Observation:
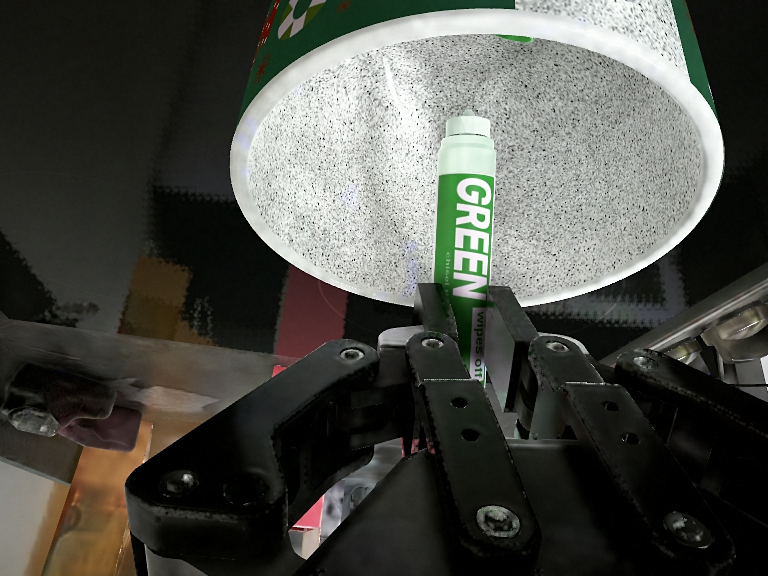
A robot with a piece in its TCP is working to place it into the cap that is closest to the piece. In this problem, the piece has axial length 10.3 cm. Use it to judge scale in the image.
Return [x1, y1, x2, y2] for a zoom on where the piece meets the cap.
[310, 10, 640, 340]
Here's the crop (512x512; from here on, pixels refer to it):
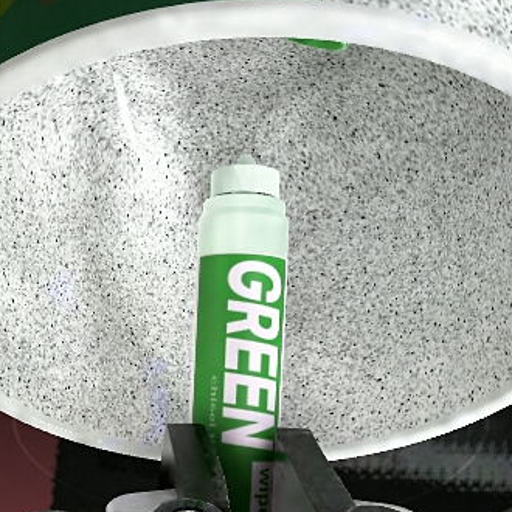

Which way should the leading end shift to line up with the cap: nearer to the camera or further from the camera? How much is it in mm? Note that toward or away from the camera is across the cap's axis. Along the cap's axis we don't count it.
1 mm nearer

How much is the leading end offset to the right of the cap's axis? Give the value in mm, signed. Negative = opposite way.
-4

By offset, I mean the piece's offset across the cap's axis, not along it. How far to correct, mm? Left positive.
-4 mm

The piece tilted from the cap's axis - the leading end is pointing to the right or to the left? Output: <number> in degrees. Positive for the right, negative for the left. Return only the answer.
-14

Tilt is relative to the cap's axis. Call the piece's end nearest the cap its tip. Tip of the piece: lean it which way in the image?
Right

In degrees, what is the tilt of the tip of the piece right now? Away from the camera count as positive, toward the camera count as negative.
+13°

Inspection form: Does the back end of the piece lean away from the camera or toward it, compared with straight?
The back end leans 13° toward the camera.

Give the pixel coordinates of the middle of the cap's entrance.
(306, 37)

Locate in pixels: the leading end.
(246, 155)

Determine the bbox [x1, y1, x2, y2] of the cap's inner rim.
[269, 24, 343, 49]

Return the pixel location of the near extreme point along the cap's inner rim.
(309, 29)

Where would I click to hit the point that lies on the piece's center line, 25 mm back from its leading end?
(240, 281)

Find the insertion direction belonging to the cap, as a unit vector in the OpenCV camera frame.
[0.27, -0.93, -0.27]

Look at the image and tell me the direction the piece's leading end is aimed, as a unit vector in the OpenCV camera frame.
[0.04, -1.00, -0.03]

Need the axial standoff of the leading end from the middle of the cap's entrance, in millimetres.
23

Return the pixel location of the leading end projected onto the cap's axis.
(267, 160)

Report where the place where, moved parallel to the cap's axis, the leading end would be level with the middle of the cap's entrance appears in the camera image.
(283, 32)
